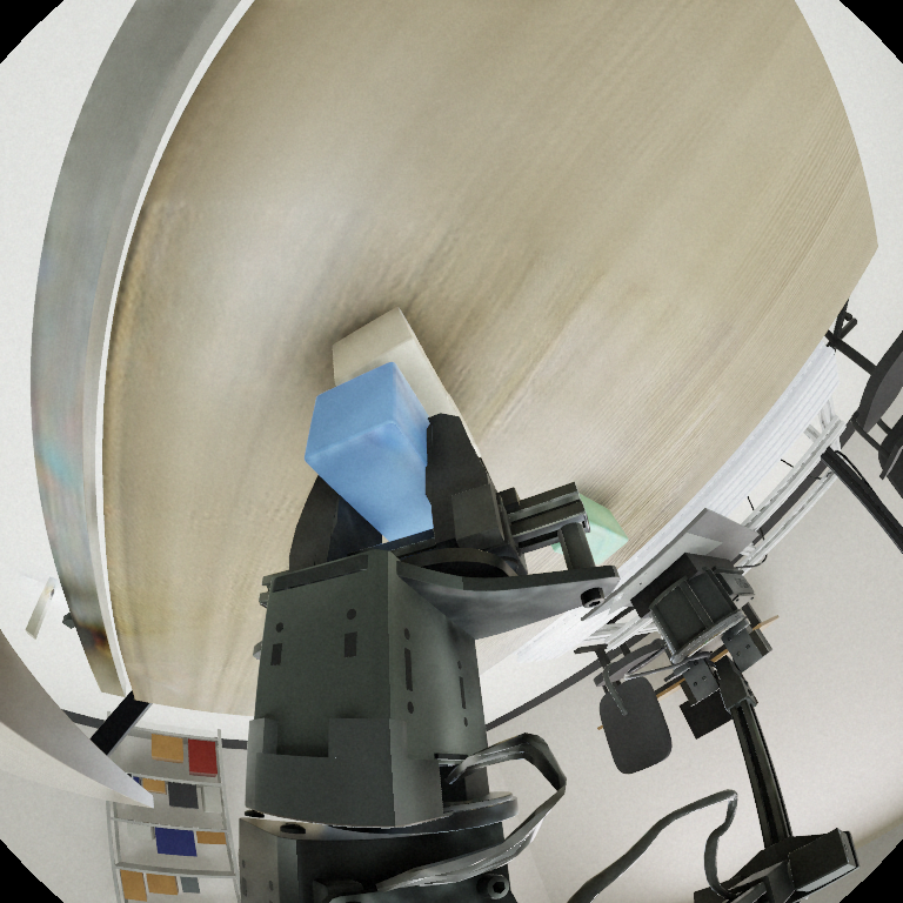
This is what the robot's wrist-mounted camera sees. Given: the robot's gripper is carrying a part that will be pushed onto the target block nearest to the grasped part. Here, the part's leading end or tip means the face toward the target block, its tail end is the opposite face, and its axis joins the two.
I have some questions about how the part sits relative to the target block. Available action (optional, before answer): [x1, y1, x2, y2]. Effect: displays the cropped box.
[180, 250, 480, 550]
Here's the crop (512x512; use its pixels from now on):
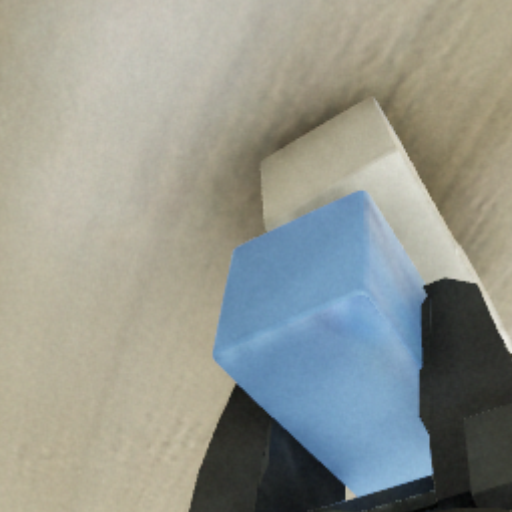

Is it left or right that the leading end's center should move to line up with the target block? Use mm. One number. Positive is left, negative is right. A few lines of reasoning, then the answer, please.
Leading end at (373, 322), target block at (404, 297)
Gap along the axis ≈ 4.4 mm
Pushed straight on, it lands at (369, 309)
Its miss has a component of 36.8 px left
Scale that way ≈ 4.79 px/mm
Offset = 36.8 / 4.79 = 7.7 mm
So: -7.7

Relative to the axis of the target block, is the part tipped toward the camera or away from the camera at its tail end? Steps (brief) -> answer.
Leading end at (373, 322)
20 mm back along its center line: (375, 398)
If it were straight, that would be at (392, 389)
The difference has a component of 4.1 px away from the camera
At about 3.82 px/mm, that's 4.1 / 3.82 = 1.1 mm
Its tail end leans asin(1.1 / 20) = 3° that way, so its leading end points toward the camera
So: away

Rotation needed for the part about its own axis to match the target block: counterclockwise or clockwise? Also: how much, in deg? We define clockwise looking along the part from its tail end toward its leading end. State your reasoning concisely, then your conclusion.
Across its leading end, its midline runs from (313, 346) to (436, 297)
Matched to the target block, that would run from (313, 346) to (436, 297)
So it's rolled about 0°
So: 0 degrees

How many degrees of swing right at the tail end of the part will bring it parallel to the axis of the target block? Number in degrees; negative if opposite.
+10

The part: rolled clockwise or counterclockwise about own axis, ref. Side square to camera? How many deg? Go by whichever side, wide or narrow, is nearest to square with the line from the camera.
counterclockwise, 27 degrees
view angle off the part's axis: 44 degrees
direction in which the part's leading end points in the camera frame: [-0.11, -0.72, 0.69]
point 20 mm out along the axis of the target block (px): (426, 360)
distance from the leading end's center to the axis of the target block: 7.7 mm
